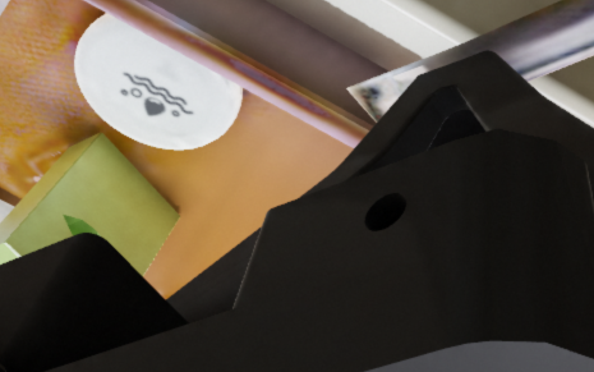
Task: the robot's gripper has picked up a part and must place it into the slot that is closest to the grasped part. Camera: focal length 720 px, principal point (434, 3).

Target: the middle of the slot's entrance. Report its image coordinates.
(88, 236)
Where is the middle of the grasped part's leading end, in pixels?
(368, 116)
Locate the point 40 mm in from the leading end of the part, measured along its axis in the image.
(543, 44)
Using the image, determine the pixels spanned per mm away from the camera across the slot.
3.4
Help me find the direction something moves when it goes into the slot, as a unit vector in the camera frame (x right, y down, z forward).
[-0.84, 0.39, 0.37]
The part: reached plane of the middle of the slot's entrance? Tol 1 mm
No
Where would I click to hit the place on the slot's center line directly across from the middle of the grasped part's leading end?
(381, 115)
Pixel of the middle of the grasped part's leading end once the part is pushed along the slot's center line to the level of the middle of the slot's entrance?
(69, 240)
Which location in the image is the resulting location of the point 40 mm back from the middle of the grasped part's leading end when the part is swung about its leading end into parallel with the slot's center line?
(542, 45)
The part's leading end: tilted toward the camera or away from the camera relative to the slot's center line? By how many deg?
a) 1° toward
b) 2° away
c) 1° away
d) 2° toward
d
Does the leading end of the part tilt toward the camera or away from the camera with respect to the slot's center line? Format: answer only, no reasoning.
Toward
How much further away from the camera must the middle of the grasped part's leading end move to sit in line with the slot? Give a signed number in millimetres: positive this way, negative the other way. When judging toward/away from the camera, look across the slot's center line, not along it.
5.4
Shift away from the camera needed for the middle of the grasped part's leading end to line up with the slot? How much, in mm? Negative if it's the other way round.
5.4
